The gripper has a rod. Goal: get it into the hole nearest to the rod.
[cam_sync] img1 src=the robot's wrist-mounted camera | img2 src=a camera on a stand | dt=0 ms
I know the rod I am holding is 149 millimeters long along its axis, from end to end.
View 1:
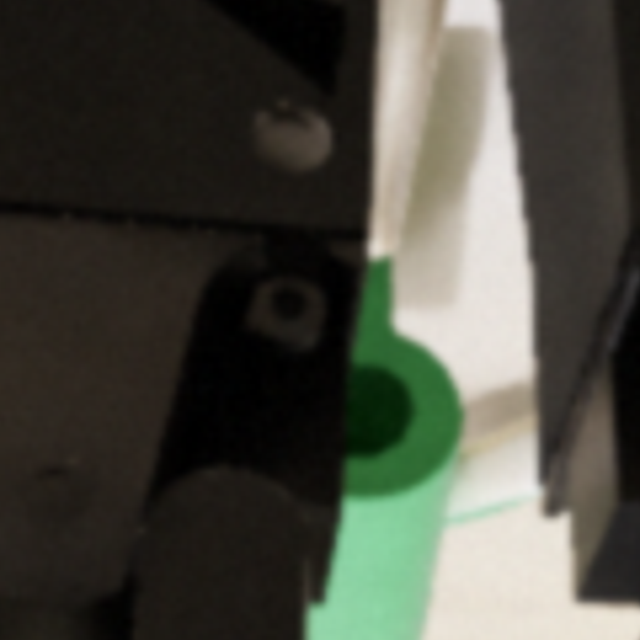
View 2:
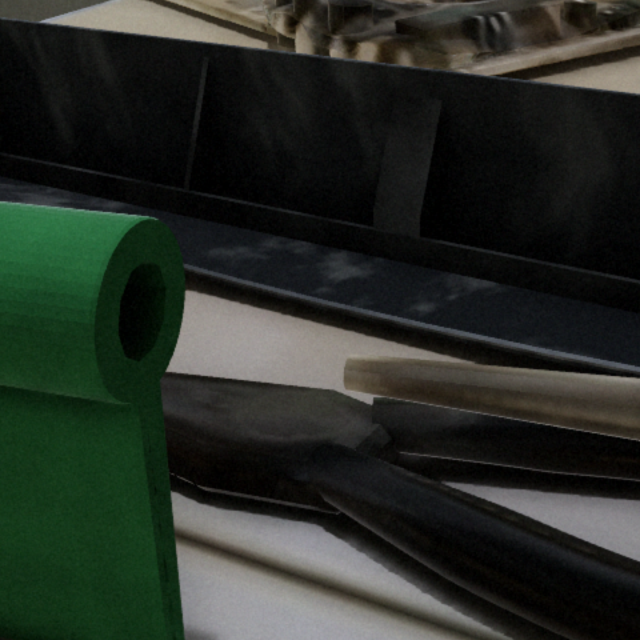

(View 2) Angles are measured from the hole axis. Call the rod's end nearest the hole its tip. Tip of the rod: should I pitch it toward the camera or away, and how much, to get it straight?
Toward, 2°
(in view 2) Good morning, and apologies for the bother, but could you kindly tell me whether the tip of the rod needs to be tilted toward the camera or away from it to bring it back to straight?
Toward
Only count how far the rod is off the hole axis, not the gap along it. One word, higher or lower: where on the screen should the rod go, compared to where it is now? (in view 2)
higher
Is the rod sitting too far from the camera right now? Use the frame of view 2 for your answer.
Yes
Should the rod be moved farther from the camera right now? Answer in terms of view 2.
No
